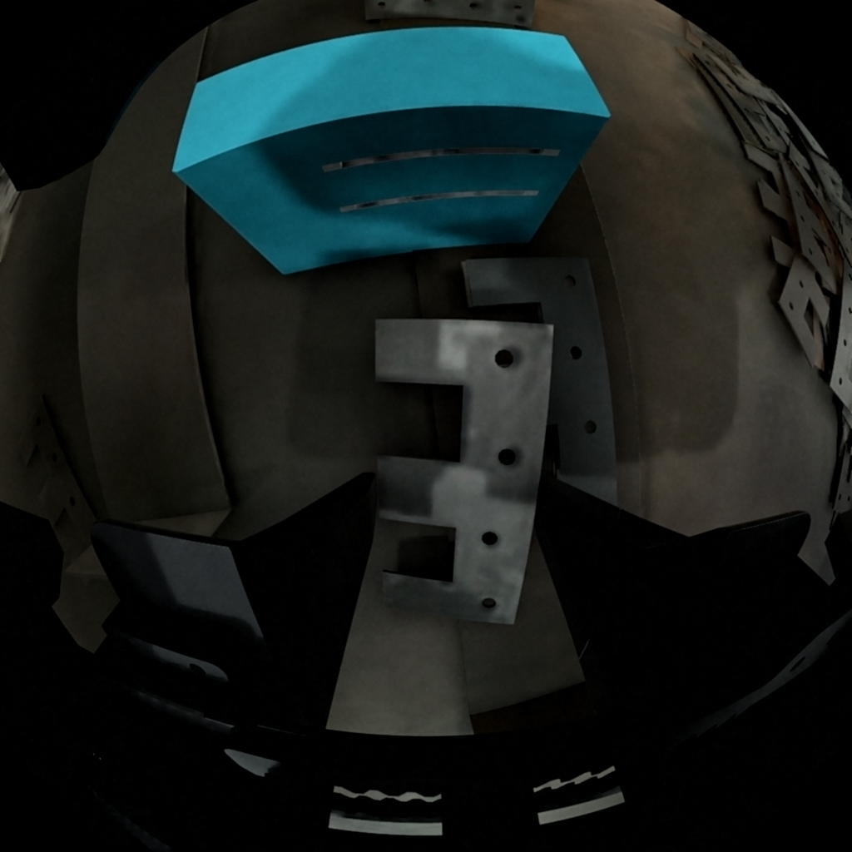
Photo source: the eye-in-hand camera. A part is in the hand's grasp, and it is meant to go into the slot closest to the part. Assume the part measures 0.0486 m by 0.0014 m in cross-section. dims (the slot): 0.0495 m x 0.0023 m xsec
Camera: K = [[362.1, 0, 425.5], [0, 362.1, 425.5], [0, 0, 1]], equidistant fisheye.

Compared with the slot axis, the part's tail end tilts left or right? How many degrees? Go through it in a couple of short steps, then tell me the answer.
Leading end at (462, 319)
50 mm back along its center line: (455, 492)
If it were straight, that would be at (485, 503)
The difference has a component of 29.4 px left
At about 3.49 px/mm, that's 29.4 / 3.49 = 8.4 mm
Its tail end leans asin(8.4 / 50) = 10° that way, so its leading end points right
Final answer: Left, 10 deg

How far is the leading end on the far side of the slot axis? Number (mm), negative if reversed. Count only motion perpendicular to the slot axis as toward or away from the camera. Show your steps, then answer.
Leading end at (462, 319), slot at (441, 195)
Gap along the axis ≈ 37.8 mm
Pushed straight in, it lands at (442, 201)
Its miss has a component of 5.4 px farther from the camera
Scale that way ≈ 1.75 px/mm
Offset = 5.4 / 1.75 = 3.1 mm
Final answer: +3.1

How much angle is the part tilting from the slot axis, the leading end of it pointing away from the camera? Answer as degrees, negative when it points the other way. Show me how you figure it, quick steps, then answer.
If it were straight, the part would be seen about 77° from end-on
It's seen about 88° from end-on
Its tail end leans 88 - 77 = 11° farther from the camera, so its leading end points closer to the camera
Final answer: -11

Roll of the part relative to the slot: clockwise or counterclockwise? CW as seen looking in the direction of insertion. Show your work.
Across its leading end, its midline runs from (376, 319) to (553, 324)
Matched to the slot, that would run from (371, 318) to (548, 325)
So it's rolled about 13° counterclockwise
Final answer: Counterclockwise

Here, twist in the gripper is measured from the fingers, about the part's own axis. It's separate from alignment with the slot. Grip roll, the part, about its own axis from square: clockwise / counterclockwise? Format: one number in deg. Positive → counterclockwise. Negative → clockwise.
+12

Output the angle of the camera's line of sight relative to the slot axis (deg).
57 deg

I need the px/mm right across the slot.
3.5

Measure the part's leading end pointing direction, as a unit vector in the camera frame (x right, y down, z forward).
[0.02, -0.96, -0.26]

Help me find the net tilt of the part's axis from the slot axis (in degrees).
15 deg
